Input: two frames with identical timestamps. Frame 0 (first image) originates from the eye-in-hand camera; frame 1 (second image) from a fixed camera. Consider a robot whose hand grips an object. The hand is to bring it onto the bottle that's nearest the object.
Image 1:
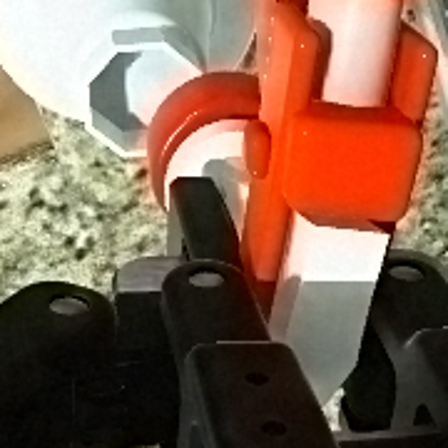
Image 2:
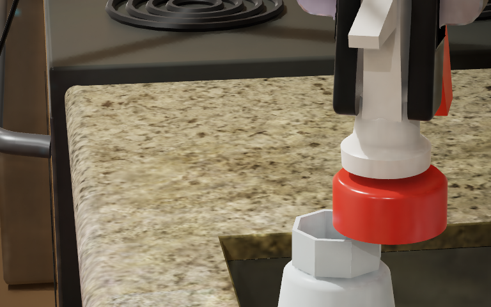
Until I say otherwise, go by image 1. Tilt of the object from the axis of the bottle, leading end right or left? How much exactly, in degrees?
1° right
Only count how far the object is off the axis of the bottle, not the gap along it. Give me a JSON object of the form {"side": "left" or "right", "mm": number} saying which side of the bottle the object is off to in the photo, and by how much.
{"side": "right", "mm": 14}
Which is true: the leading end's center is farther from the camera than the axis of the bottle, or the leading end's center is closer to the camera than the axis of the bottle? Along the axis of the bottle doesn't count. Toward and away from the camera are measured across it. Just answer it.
farther
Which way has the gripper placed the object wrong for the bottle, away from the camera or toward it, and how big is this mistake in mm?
Away from the camera, 12 mm.
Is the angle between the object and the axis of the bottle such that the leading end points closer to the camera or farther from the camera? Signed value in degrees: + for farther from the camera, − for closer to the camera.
-1
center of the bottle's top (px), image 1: [143, 101]
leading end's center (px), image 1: [223, 143]
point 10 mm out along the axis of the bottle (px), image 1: [147, 119]
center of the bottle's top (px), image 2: [337, 225]
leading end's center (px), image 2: [389, 222]
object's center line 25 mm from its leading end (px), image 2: [390, 141]
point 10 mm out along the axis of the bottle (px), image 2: [337, 193]
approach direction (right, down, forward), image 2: [0.01, 0.95, 0.32]
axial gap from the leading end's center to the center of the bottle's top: 5 mm
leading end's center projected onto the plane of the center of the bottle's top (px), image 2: [389, 238]
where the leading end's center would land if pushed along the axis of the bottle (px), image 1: [219, 134]
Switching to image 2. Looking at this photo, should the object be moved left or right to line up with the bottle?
It should be moved left.
